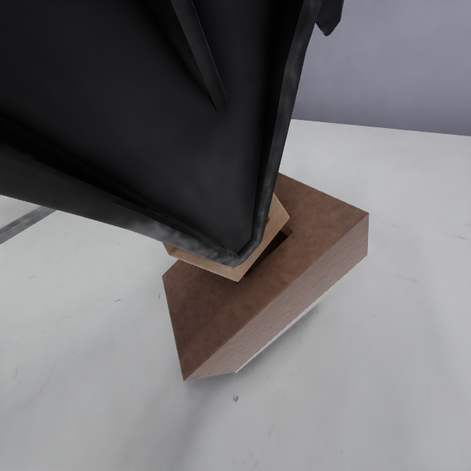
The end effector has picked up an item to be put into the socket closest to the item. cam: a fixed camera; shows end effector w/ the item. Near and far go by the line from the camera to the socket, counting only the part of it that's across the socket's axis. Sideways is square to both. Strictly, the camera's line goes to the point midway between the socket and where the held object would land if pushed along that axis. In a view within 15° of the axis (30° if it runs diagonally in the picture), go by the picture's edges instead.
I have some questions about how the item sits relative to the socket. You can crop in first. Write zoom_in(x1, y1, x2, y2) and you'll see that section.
zoom_in(180, 150, 380, 350)
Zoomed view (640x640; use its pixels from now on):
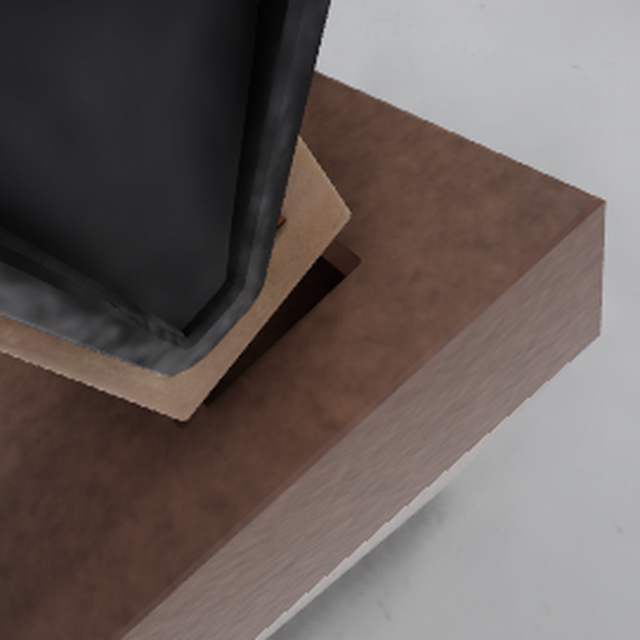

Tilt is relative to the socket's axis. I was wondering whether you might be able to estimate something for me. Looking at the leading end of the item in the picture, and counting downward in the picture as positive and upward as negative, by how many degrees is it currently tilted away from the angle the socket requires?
-3°

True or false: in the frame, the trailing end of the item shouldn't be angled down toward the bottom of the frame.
True

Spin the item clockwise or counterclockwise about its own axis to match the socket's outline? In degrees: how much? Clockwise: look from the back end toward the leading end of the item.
7 degrees clockwise

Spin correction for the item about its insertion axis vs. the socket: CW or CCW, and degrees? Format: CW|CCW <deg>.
CW 7

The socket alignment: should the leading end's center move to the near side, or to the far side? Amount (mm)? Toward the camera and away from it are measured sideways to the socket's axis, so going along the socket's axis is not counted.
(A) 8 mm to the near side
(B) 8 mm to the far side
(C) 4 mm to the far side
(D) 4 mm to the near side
C

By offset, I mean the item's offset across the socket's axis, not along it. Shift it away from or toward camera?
Away
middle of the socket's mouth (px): (208, 277)
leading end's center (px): (192, 260)
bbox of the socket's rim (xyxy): [94, 157, 364, 432]
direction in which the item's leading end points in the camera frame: [0.55, 0.41, 0.73]
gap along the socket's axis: 9 mm
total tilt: 4 degrees
